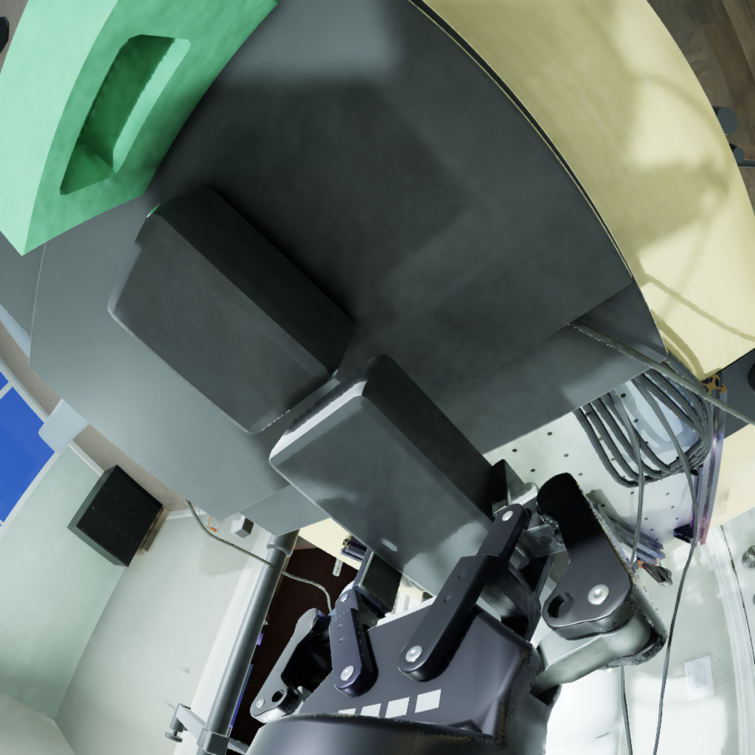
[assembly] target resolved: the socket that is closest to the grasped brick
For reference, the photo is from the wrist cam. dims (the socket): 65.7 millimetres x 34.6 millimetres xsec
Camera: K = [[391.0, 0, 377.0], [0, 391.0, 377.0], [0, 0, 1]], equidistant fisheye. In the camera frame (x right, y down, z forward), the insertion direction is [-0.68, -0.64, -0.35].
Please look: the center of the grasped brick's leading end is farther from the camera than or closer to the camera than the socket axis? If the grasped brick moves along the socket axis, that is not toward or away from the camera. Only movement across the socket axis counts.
Farther
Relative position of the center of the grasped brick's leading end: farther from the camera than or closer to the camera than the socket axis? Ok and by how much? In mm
21.6 mm farther
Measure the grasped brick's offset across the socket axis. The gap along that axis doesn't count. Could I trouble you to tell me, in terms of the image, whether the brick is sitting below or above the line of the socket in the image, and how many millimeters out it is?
Below, 27.9 mm
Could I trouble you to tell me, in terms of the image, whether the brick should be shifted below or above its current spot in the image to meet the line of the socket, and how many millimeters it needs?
Above, 27.9 mm
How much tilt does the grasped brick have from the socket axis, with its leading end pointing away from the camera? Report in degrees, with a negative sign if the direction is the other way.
8
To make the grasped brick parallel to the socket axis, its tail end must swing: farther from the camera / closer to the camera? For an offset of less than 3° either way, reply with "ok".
Farther
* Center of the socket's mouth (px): (119,116)
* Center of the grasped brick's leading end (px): (319,406)
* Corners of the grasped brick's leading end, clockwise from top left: (293,418), (382,347), (358,388), (263,459)
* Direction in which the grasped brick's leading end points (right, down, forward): [-0.68, -0.70, -0.20]
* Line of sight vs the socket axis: 57°
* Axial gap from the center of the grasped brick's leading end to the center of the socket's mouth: 132.1 mm
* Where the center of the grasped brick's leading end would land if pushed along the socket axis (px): (86,190)
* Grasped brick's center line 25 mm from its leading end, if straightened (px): (362,442)
